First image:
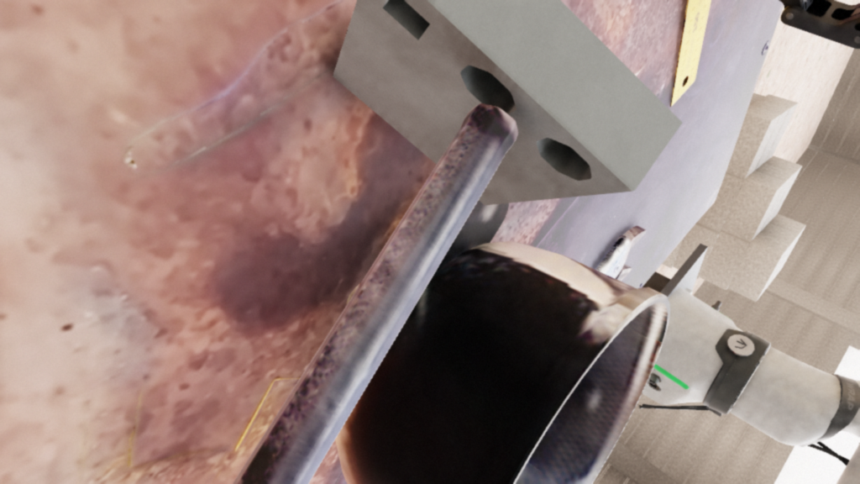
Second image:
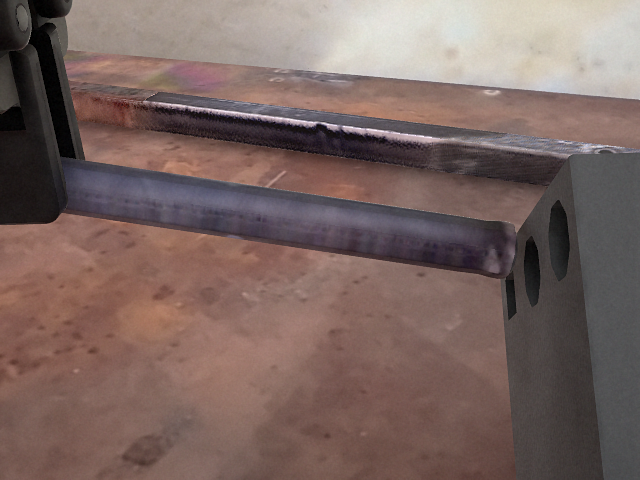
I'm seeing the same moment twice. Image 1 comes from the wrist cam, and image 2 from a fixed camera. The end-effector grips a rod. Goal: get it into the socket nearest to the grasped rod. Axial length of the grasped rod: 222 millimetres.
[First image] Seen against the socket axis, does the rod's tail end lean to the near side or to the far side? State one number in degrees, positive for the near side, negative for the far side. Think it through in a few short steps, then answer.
If it were straight, the rod would be seen about 68° from end-on
It's seen about 60° from end-on
Its tail end leans 68 - 60 = 8° to the near side, so its leading end points to the far side
Answer: 8
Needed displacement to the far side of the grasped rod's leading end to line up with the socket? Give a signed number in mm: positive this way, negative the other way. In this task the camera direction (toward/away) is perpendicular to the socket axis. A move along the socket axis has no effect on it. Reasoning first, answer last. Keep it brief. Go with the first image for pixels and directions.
The first image: leading end at (497, 118), socket at (488, 91)
The second image: leading end at (513, 251), socket at (531, 271)
Let g be the gap along the axis, d the offset away from the first image's camera, and s the offset to the right in the first image
s ≈ 5.5 mm
In the first image it looks 3.4 mm out along the axis: 0.92 g + 0.4 d - 0.01 s = 3.4
In the second image it looks -4.5 mm across the axis (down is positive): 0.92 d - 0.39 s = -4.5
Solving: g = 4.9 mm, d = -2.6 mm
Answer: 2.6
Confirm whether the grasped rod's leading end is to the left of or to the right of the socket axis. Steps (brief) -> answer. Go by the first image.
Leading end at (497, 118), socket at (488, 91)
Gap along the axis ≈ 4.9 mm
Pushed straight in, it lands at (509, 102)
Its miss has a component of 23.6 px right
Scale that way ≈ 4.26 px/mm
Offset = 23.6 / 4.26 = 5.5 mm
Answer: right
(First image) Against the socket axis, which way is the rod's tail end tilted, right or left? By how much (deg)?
5 degrees right
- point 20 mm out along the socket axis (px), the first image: (437, 155)
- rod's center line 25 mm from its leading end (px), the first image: (443, 204)
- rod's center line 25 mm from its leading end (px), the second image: (403, 235)
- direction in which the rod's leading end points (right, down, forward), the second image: [0.99, 0.15, 0.00]
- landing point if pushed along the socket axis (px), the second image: (535, 251)
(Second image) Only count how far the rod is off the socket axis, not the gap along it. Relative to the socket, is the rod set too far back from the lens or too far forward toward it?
Too far forward toward the lens, 4.1 mm.
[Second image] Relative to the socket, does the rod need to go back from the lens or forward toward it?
Back from the lens, 4.1 mm.
